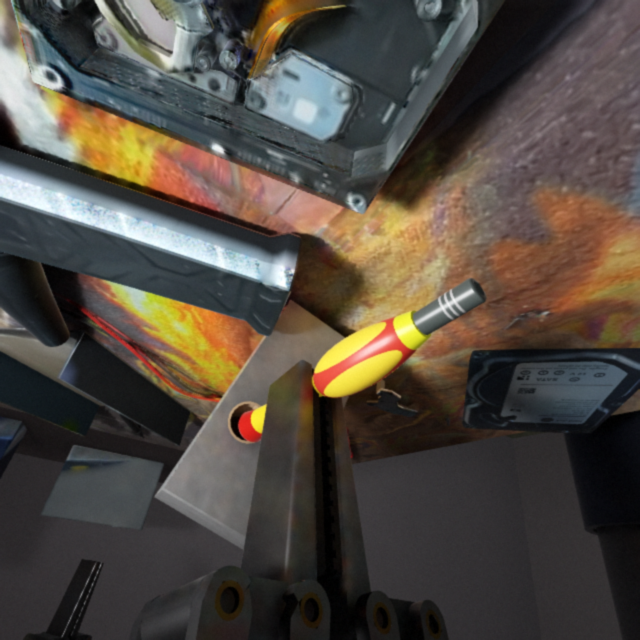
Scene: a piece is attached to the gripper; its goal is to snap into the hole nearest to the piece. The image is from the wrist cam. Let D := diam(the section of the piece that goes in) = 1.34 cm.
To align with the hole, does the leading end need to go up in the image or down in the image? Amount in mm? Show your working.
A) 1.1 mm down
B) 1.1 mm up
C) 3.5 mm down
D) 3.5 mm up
Leading end at (250, 427), hole at (248, 421)
Gap along the axis ≈ 4.5 mm
Pushed straight in, it lands at (247, 429)
Its miss has a component of 8.0 px down in the image
Scale that way ≈ 2.3 px/mm
Offset = 8.0 / 2.3 = 3.5 mm
=> D
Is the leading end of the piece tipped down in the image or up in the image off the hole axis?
down
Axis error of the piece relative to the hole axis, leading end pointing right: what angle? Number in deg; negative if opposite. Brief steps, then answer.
Leading end at (250, 427)
50 mm back along its center line: (326, 382)
If it were straight, that would be at (292, 395)
The difference has a component of 37.1 px right
At about 2.76 px/mm, that's 37.1 / 2.76 = 13.4 mm
Its rear end leans asin(13.4 / 50) = 16° that way, so its leading end points left
=> -16
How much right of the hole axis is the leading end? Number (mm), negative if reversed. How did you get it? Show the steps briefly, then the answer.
Leading end at (250, 427), hole at (248, 421)
Gap along the axis ≈ 4.5 mm
Pushed straight in, it lands at (247, 429)
Its miss has a component of 0.4 px left
Scale that way ≈ 2.23 px/mm
Offset = 0.4 / 2.23 = 0.2 mm
=> -0.2
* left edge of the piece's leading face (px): (236, 424)
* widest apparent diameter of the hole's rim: 37 px
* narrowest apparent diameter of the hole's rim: 36 px
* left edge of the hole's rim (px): (230, 420)
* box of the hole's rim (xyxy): [230, 403, 266, 440]
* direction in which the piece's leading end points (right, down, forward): [-0.64, 0.49, 0.59]
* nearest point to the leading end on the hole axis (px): (251, 419)
